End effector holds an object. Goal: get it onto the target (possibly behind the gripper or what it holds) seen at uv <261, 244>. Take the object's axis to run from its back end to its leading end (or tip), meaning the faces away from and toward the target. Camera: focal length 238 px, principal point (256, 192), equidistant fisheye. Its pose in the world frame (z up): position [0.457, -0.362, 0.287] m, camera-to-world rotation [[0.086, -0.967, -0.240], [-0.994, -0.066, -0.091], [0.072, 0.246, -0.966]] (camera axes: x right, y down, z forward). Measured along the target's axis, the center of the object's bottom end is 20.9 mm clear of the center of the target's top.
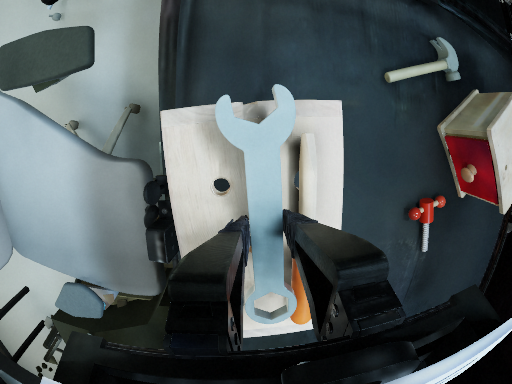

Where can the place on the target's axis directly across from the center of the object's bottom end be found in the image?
(264, 258)

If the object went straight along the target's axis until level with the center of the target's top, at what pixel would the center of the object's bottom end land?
(263, 211)

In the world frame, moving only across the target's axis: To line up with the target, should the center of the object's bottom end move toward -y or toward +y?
-y

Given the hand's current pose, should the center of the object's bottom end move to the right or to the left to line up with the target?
left

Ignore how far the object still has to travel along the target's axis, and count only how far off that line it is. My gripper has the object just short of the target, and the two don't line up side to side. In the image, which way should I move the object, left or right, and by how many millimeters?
Left, 7 mm

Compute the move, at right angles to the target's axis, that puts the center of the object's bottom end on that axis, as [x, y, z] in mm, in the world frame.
[-26.6, -1.5, 0.0]

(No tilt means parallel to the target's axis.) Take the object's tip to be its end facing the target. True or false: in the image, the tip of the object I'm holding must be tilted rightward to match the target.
False

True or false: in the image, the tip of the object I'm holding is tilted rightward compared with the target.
True

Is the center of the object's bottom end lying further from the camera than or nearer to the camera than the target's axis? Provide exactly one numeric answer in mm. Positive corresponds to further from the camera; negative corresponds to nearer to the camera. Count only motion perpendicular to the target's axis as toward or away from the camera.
-26

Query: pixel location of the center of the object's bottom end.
(266, 222)

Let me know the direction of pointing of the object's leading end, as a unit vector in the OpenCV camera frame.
[-0.05, -0.25, 0.97]

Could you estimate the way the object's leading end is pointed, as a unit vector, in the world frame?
[0.01, -0.03, -1.00]
